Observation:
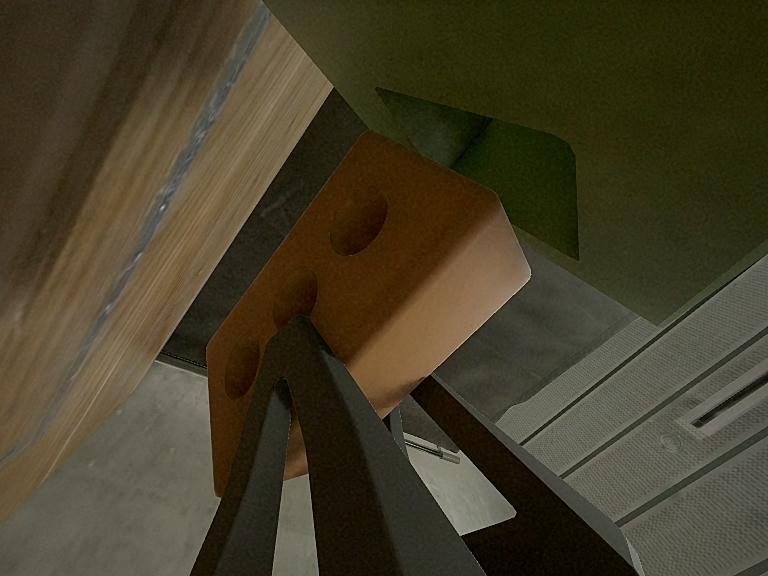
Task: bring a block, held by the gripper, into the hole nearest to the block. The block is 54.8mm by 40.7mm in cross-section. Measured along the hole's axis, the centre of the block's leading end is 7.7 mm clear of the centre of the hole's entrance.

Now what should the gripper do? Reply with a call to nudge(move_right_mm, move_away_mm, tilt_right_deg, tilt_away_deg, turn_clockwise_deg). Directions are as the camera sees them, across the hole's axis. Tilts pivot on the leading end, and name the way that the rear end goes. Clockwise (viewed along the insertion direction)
nudge(0.6, -3.8, 1, 0, 1)
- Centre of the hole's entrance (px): (473, 172)
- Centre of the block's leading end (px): (450, 195)
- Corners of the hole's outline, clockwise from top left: (371, 85), (574, 140), (579, 262), (440, 182)
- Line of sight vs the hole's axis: 73 degrees
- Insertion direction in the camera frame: [0.64, -0.73, -0.22]
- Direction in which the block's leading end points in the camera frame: [0.65, -0.73, -0.22]
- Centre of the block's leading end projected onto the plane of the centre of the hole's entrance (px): (468, 174)
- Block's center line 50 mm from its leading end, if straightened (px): (347, 316)
